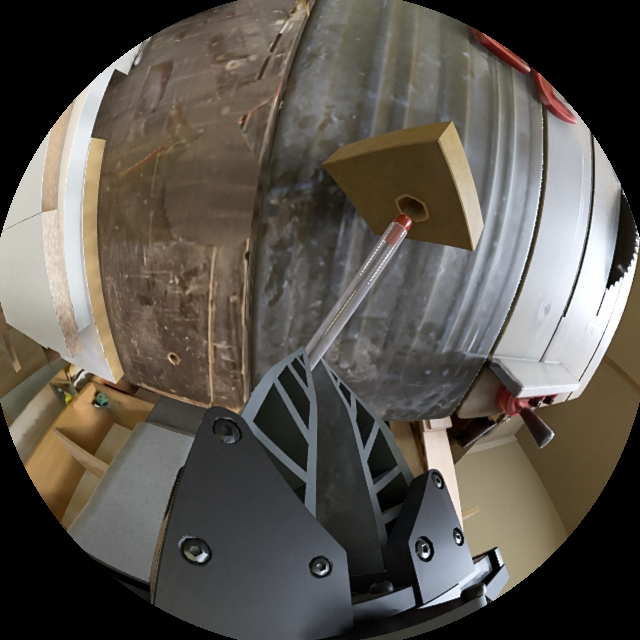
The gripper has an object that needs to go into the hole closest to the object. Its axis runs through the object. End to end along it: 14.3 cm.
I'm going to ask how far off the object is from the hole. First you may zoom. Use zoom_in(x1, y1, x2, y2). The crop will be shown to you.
zoom_in(340, 170, 460, 290)
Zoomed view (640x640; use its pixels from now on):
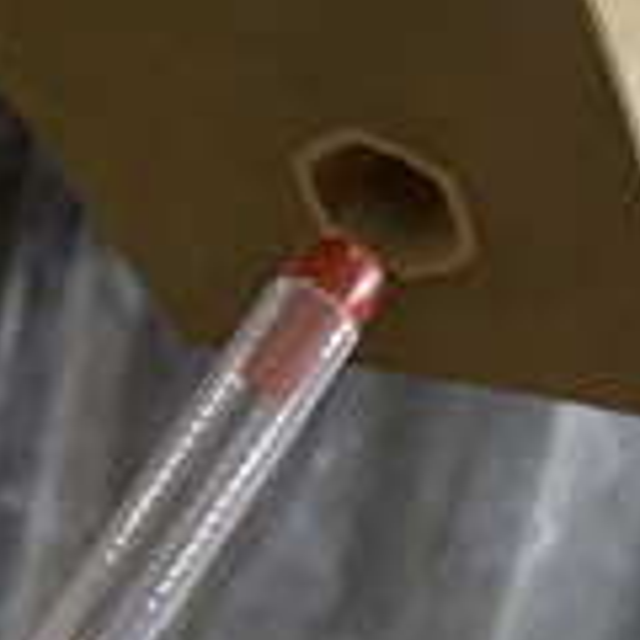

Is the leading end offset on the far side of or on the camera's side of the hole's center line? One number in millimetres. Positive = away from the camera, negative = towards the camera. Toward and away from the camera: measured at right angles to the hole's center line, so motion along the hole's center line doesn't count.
-2.3

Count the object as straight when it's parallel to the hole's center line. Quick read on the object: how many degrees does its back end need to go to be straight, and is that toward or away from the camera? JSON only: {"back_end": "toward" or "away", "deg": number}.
{"back_end": "toward", "deg": 12}

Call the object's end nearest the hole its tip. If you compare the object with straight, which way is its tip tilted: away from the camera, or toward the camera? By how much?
Toward the camera, 12 degrees

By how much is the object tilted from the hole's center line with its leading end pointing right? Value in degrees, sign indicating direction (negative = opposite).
0

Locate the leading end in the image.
[352, 252]

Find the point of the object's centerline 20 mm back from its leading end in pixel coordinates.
[216, 455]

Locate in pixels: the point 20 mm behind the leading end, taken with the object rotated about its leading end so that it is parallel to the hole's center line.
[228, 440]

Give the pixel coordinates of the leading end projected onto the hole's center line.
[343, 267]
